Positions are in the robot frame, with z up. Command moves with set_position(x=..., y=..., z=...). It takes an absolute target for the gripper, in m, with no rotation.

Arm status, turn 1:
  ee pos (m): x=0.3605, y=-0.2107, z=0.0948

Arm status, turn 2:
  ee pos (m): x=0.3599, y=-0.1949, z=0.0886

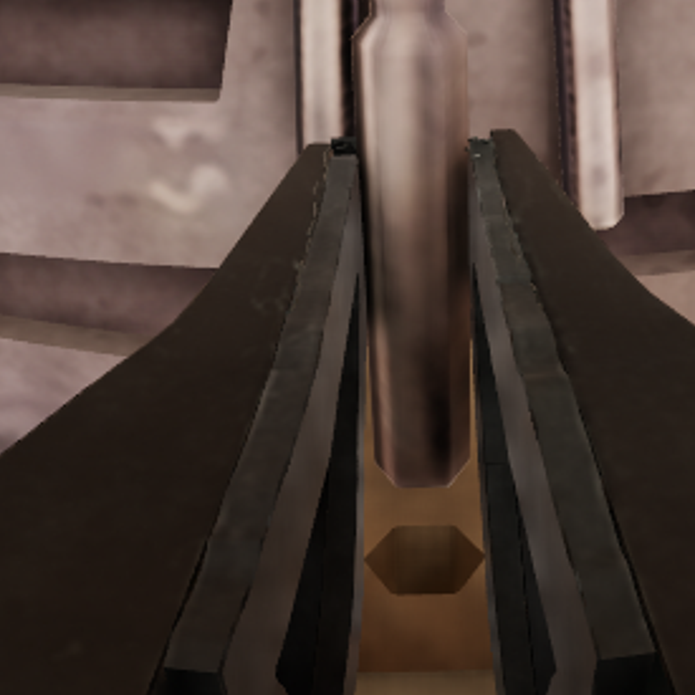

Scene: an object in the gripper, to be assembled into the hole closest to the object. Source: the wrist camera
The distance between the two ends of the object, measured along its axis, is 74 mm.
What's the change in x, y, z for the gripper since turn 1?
x=-0.0006, y=0.0158, z=-0.0062

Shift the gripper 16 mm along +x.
set_position(x=0.3759, y=-0.1949, z=0.0886)
